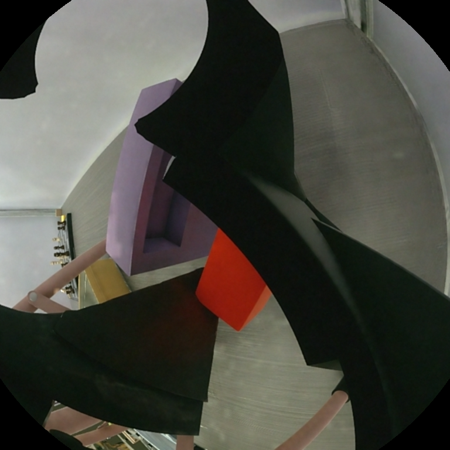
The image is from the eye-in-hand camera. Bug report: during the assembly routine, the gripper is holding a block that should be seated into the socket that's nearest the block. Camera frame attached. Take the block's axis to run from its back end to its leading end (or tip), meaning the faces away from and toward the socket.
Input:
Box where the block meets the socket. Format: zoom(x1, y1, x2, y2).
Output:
zoom(80, 110, 320, 350)
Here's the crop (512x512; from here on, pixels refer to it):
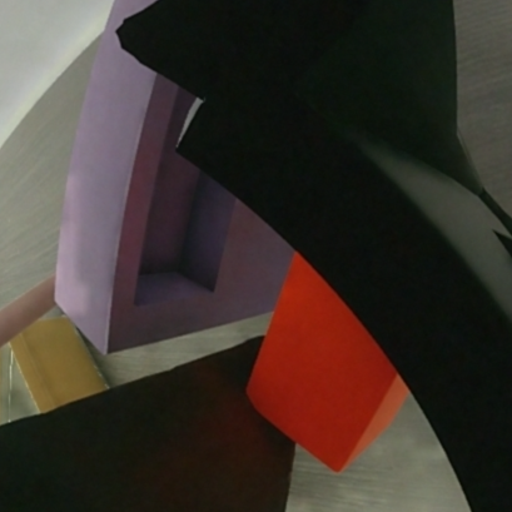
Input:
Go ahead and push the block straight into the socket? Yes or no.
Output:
No. Tilt the block's back end 6° toward the top of the picture, pivoting on its leading end. Shift the block 0.81 cm toward the top of the picture and 1.21 cm toward the viewer. Then slide it straight in.
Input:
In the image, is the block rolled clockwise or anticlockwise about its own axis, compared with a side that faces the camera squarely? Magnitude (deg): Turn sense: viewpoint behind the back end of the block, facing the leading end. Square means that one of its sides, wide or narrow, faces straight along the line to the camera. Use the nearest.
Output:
Anticlockwise, 24°
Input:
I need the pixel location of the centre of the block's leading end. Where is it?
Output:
(313, 291)
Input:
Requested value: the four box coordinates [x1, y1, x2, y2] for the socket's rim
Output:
[133, 71, 262, 307]
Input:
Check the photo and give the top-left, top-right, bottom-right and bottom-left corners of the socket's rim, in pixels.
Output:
(182, 71), (262, 101), (213, 293), (133, 307)
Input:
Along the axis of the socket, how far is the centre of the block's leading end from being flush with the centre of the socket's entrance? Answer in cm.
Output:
2.99 cm
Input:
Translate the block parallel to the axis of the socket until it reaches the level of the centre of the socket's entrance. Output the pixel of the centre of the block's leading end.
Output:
(215, 243)
